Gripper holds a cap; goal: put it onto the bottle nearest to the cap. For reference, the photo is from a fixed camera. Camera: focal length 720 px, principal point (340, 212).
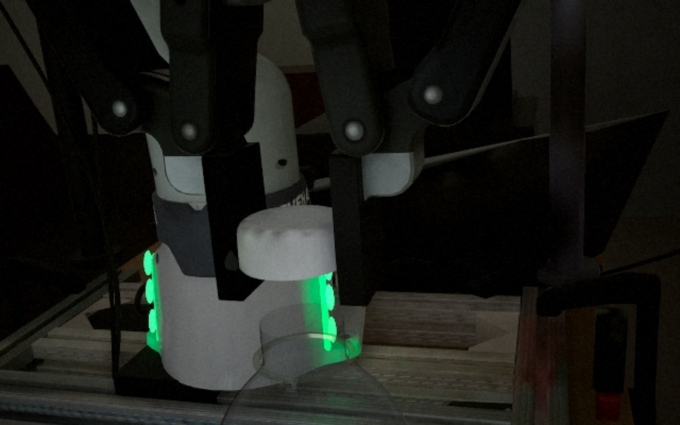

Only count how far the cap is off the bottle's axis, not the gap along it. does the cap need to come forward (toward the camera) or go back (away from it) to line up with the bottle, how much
back, 1.9 mm
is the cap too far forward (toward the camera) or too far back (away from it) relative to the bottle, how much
too far forward, 1.9 mm
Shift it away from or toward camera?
Away
